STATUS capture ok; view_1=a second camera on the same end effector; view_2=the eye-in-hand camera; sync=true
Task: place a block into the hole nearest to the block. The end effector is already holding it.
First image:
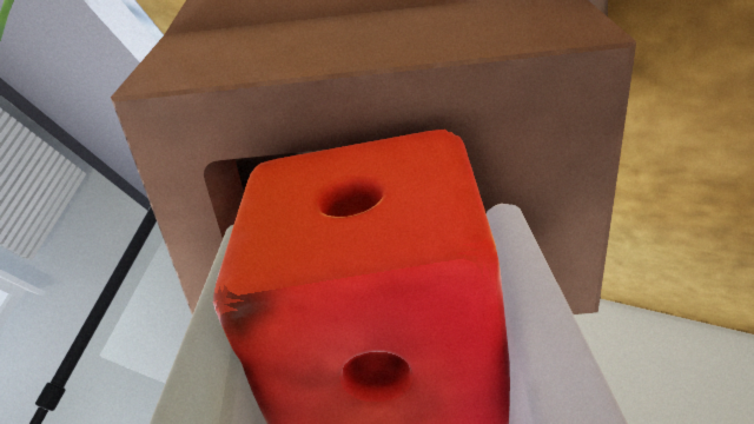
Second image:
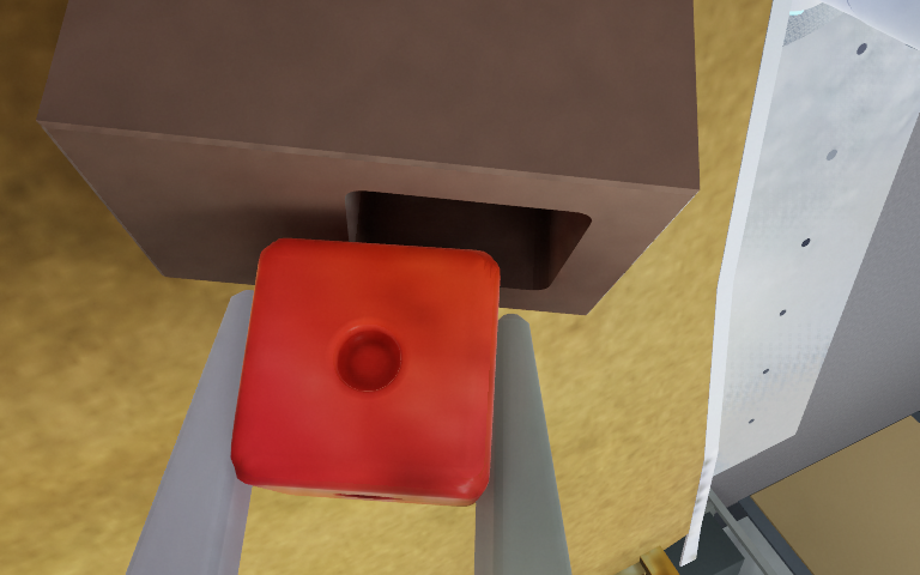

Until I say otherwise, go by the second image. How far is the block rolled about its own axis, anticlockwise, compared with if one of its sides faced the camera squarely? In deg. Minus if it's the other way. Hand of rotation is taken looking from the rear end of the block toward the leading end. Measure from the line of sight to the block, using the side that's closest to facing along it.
6
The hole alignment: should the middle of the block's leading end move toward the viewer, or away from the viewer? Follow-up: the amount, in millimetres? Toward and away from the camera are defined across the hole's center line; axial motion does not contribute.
toward, 3.9 mm
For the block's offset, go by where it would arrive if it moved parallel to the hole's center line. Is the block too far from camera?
Yes
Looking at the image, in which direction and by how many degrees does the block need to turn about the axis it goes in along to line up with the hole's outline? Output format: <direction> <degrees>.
clockwise 5
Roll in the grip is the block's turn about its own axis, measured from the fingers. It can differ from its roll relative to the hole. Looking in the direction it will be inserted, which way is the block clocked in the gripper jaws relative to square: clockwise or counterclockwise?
Counterclockwise
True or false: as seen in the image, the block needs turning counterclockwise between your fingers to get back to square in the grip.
False
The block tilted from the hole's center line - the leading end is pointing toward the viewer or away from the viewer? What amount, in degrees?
toward, 1°
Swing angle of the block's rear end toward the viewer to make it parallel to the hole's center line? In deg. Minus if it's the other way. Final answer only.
1
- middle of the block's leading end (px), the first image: (372, 225)
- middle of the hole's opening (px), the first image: (317, 235)
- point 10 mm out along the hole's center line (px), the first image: (314, 270)
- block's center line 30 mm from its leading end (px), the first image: (375, 356)
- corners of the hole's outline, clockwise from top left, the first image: (199, 162), (405, 141), (418, 297), (245, 313)
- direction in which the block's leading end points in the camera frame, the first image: [-0.02, -0.55, 0.84]
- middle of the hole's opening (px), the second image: (459, 247)
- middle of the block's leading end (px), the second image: (389, 276)
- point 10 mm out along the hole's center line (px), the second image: (455, 308)
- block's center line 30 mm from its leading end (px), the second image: (370, 470)
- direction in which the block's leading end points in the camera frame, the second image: [0.07, -0.95, 0.31]
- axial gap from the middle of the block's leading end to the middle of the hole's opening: 4.4 mm
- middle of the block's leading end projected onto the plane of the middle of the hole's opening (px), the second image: (392, 250)
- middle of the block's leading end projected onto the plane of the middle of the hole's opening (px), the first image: (372, 211)
